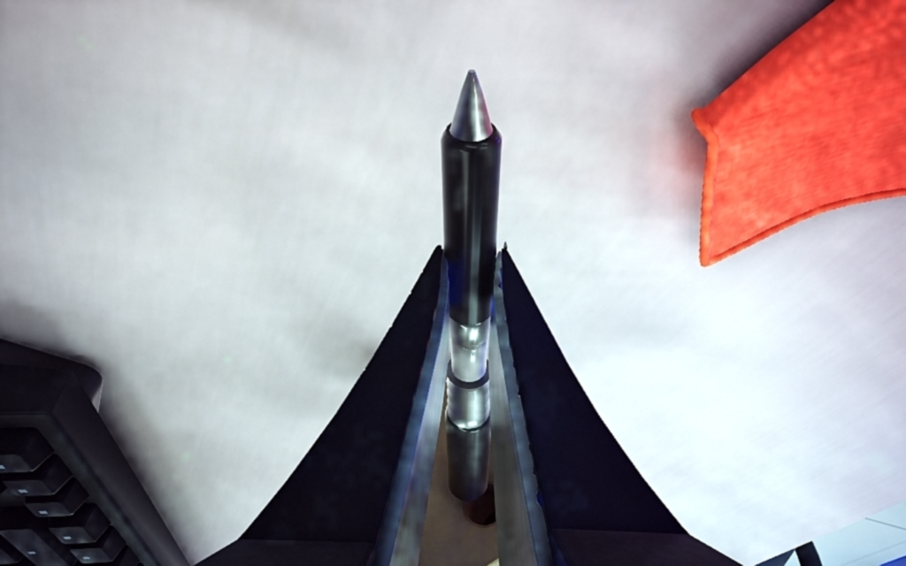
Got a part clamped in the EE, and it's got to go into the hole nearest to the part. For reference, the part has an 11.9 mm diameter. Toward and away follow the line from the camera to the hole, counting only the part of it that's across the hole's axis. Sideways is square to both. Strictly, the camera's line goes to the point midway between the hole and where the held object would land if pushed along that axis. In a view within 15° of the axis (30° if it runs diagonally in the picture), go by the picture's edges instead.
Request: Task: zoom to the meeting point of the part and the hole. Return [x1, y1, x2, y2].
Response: [400, 386, 580, 566]
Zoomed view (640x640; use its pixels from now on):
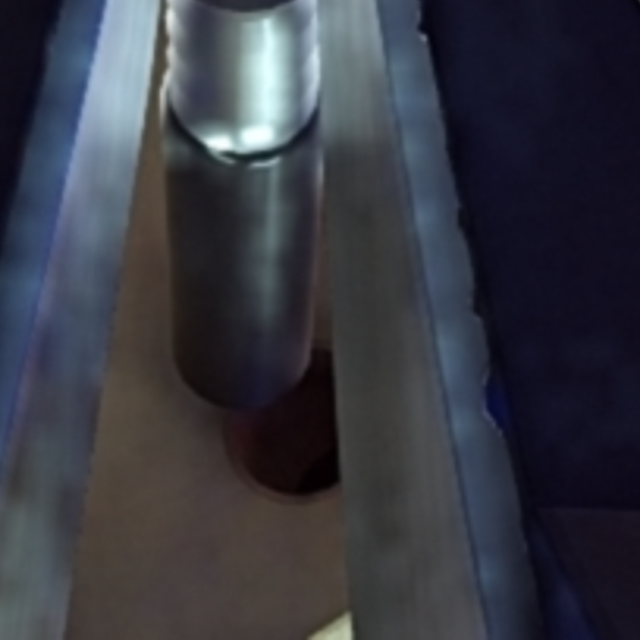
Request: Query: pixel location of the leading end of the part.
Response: (240, 348)
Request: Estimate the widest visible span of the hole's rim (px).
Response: 153 px
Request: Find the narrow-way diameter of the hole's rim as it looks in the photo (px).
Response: 138 px
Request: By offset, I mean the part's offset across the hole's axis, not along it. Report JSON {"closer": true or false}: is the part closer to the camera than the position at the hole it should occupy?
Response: {"closer": false}
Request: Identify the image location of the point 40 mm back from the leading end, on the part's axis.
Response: (243, 88)
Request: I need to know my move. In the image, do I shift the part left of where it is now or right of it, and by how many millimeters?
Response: Right of it, 1.4 mm
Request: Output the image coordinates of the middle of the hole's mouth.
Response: (303, 419)
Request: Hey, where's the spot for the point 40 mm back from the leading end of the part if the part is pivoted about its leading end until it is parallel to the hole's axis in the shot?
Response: (87, 100)
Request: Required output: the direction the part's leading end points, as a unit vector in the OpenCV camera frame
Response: [0.01, 0.71, 0.71]
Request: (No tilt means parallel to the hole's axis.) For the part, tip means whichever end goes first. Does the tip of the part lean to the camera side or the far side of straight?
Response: It leans to the far side, by 8°.
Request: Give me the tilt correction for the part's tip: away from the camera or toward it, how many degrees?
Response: Toward the camera, 8°
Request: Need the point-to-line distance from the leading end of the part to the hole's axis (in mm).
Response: 7.9 mm
